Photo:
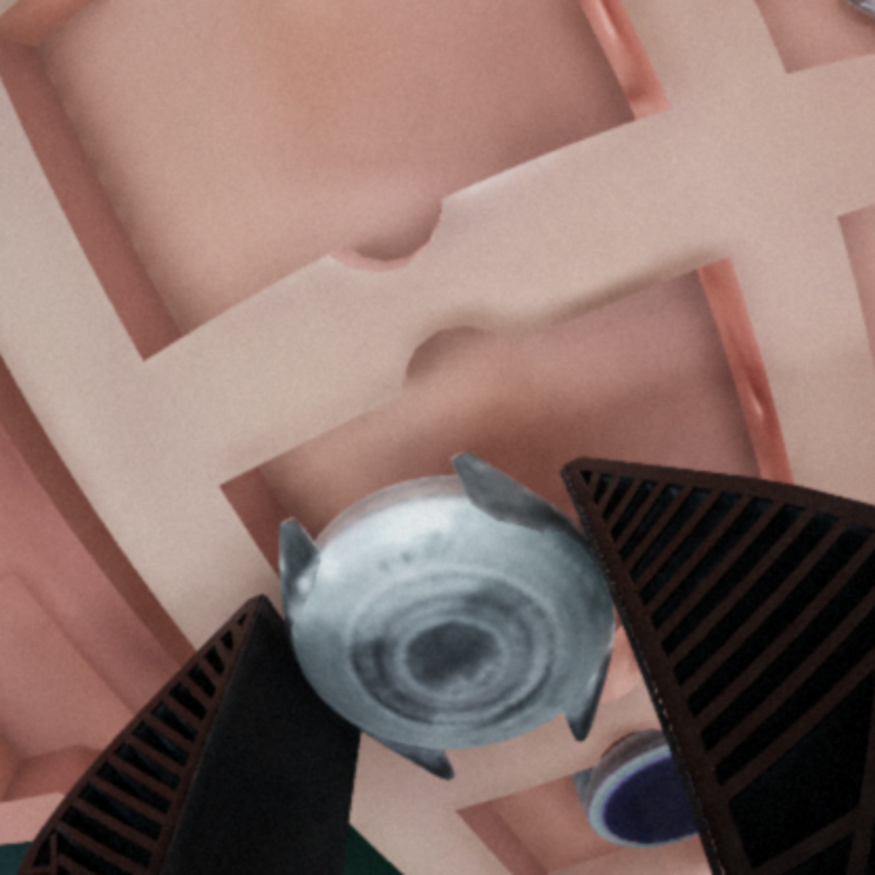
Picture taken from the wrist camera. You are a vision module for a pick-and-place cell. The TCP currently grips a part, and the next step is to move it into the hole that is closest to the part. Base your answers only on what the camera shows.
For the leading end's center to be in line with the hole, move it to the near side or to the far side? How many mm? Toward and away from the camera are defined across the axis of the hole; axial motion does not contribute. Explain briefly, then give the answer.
Leading end at (451, 608), hole at (546, 542)
Gap along the axis ≈ 11.7 mm
Pushed straight in, it lands at (449, 563)
Its miss has a component of 5.8 px to the far side
Scale that way ≈ 5.72 px/mm
Offset = 5.8 / 5.72 = 1.0 mm
So: Near side, 1.0 mm

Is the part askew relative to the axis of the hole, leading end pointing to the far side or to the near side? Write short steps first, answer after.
Leading end at (451, 608)
10 mm back along its center line: (454, 657)
If it were straight, that would be at (453, 655)
The difference has a component of 2.4 px to the far side
At about 6.26 px/mm, that's 2.4 / 6.26 = 0.4 mm
Its back end leans asin(0.4 / 10) = 2° that way, so its leading end points to the near side
So: Near side
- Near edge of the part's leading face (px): (421, 472)
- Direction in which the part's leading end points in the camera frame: [-0.04, -0.47, 0.88]
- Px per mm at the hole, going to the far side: 5.7
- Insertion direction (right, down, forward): [-0.03, -0.44, 0.90]
